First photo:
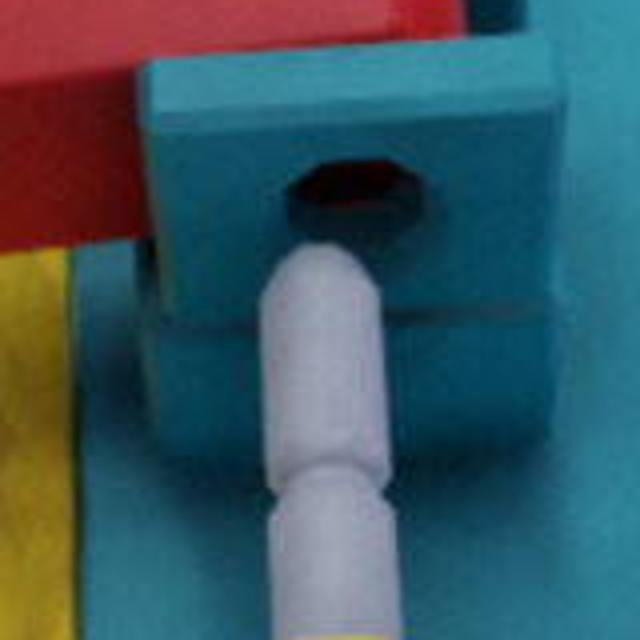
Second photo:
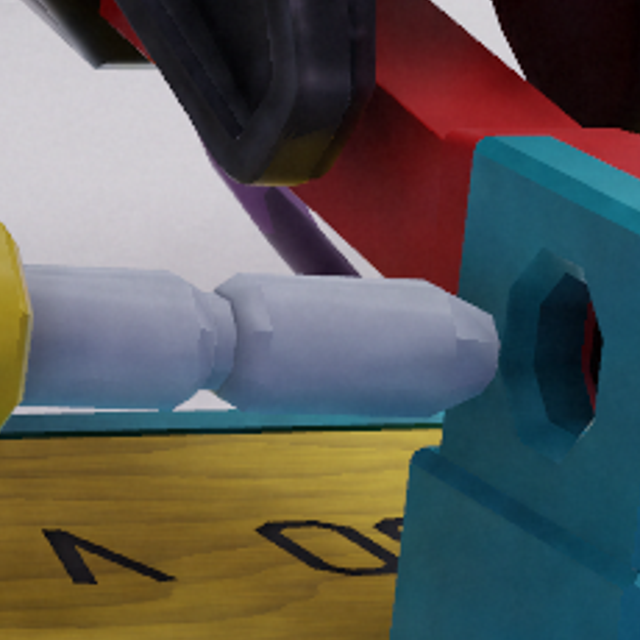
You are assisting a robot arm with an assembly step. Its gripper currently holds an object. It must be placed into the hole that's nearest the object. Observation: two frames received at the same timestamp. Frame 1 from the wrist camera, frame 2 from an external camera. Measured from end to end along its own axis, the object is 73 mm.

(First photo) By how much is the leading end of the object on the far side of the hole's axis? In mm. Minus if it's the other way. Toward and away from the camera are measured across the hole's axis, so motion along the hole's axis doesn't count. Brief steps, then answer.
The first photo: leading end at (317, 266), hole at (356, 218)
The second photo: leading end at (482, 350), hole at (553, 355)
Let g be the gap along the axis, d the offset away from the first photo's camera, and s the offset to the right in the first photo
s ≈ -2.9 mm
In the first photo it looks 2.9 mm out along the axis: 0.79 g + 0.62 d + 0.01 s = 2.9
In the second photo it looks -0.4 mm across the axis (down is positive): 0.97 d + 0.25 s = -0.4
Solving: g = 3.4 mm, d = 0.3 mm
Answer: 0.3
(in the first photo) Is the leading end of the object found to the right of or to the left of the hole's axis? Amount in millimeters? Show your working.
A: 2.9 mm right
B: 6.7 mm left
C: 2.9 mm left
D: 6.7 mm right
Leading end at (317, 266), hole at (356, 218)
Gap along the axis ≈ 3.5 mm
Pushed straight in, it lands at (315, 224)
Its miss has a component of 41.7 px left
Scale that way ≈ 14.59 px/mm
Offset = 41.7 / 14.59 = 2.9 mm
Answer: C
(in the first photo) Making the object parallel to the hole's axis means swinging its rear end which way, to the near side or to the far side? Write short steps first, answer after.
If it were straight, the object would be seen about 53° from end-on
It's seen about 50° from end-on
Its rear end leans 53 - 50 = 3° to the near side, so its leading end points to the far side
Answer: Far side
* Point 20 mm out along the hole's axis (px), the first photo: (371, 467)
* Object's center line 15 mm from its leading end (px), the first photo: (327, 446)
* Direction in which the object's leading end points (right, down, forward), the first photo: [-0.04, -0.89, 0.45]
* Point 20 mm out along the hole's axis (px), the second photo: (260, 360)
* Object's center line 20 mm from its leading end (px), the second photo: (190, 340)
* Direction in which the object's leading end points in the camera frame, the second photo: [0.84, 0.05, 0.55]
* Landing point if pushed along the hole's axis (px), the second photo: (532, 349)
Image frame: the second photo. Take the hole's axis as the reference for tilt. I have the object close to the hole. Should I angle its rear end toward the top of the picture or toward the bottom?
Bottom
